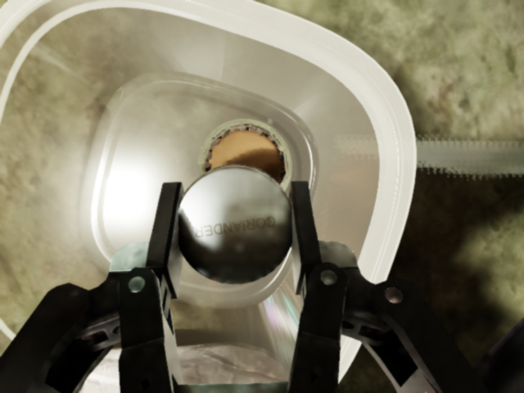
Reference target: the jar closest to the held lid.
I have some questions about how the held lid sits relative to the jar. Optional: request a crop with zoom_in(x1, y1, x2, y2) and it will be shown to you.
zoom_in(110, 70, 430, 390)
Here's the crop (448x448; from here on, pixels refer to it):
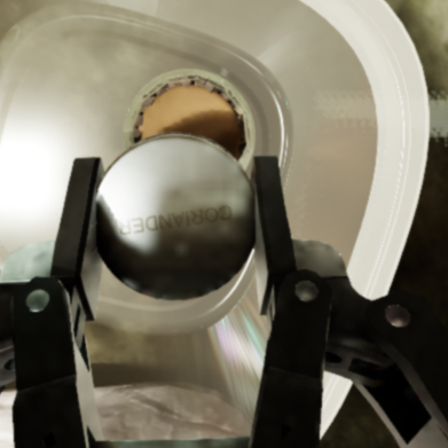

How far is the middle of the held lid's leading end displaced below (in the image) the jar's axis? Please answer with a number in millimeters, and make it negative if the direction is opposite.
19.9

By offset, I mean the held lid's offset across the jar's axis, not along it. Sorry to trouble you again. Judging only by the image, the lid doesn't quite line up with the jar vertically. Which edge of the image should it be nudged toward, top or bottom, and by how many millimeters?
Top, 19.9 mm

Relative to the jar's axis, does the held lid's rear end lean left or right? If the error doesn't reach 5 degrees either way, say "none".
none

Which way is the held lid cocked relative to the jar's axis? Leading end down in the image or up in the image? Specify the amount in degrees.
down, 4 degrees

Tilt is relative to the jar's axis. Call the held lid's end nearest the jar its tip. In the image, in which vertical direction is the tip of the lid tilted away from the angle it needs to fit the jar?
Down
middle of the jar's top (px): (188, 139)
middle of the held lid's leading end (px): (176, 211)
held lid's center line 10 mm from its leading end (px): (175, 216)
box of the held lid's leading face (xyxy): [98, 132, 254, 287]
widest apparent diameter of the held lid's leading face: 158 px
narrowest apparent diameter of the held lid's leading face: 155 px
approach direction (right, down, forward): [-0.03, -0.16, 0.99]
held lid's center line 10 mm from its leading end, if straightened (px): (175, 219)
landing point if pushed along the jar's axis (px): (177, 208)
